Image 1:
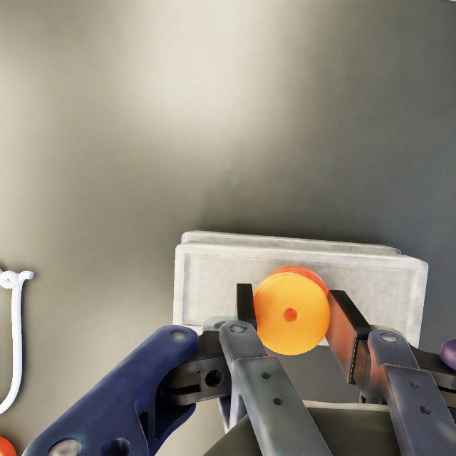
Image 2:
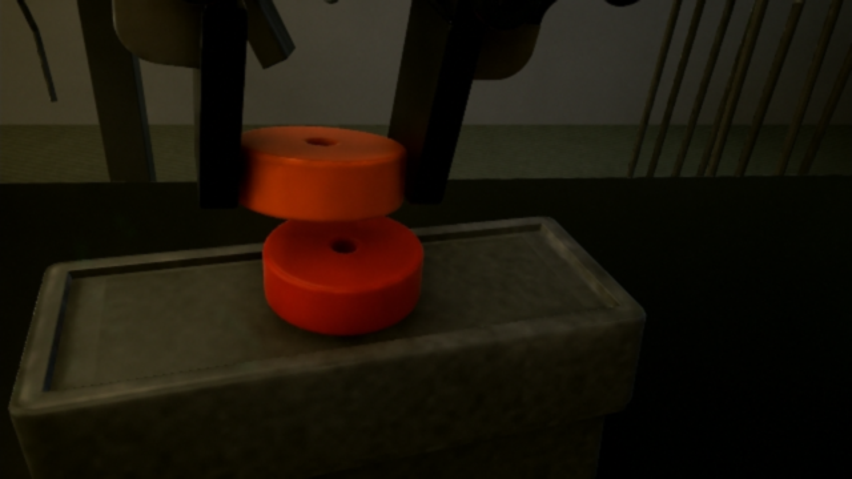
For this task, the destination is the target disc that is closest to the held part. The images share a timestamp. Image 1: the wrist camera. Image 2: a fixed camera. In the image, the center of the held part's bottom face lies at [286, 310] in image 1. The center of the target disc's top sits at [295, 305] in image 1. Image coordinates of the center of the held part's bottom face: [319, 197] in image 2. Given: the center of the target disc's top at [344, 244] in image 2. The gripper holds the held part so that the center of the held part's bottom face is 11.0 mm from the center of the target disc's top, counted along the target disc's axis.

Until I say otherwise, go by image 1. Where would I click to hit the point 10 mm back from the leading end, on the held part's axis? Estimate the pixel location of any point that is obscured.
[290, 314]
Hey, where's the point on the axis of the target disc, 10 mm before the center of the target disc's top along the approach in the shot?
[297, 312]
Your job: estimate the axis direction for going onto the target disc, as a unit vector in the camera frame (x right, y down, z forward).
[0.09, -0.13, 0.99]
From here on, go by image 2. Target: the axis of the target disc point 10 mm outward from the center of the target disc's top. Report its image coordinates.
[344, 202]
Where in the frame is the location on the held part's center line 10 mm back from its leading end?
[321, 149]
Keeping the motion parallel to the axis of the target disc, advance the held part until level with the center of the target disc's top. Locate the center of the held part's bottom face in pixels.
[320, 244]
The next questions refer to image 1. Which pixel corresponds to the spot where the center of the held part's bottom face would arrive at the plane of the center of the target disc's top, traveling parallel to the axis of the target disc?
[285, 302]
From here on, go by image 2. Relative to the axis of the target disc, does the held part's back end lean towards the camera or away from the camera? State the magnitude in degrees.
Away, 11°
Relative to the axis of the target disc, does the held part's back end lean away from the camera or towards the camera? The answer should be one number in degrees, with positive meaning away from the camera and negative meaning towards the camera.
+11
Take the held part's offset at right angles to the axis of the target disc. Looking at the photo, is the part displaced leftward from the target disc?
Yes
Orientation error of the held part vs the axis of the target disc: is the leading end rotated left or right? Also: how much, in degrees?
Left, 2°
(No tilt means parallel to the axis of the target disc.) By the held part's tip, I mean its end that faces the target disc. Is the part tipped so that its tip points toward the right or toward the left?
Its tip points toward the left.
